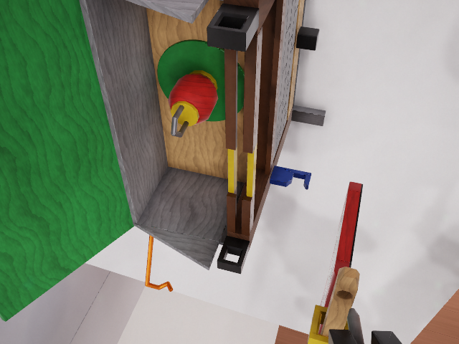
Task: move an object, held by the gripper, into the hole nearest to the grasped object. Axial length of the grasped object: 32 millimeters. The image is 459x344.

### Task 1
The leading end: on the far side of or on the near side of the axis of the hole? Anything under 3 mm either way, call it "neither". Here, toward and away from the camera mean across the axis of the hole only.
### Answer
Far side
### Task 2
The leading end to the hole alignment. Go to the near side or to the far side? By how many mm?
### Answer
4.2 mm to the near side
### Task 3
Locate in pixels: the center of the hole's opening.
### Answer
[344, 295]
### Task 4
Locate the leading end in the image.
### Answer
[351, 308]
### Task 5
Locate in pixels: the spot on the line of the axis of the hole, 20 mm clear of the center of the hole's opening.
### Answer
[338, 337]
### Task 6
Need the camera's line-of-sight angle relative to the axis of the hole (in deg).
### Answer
58
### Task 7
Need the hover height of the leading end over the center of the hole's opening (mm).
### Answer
3.3
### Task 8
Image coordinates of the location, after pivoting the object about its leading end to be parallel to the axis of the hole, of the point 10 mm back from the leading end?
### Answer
[349, 329]
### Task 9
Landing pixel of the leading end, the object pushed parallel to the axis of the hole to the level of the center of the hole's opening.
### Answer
[352, 302]
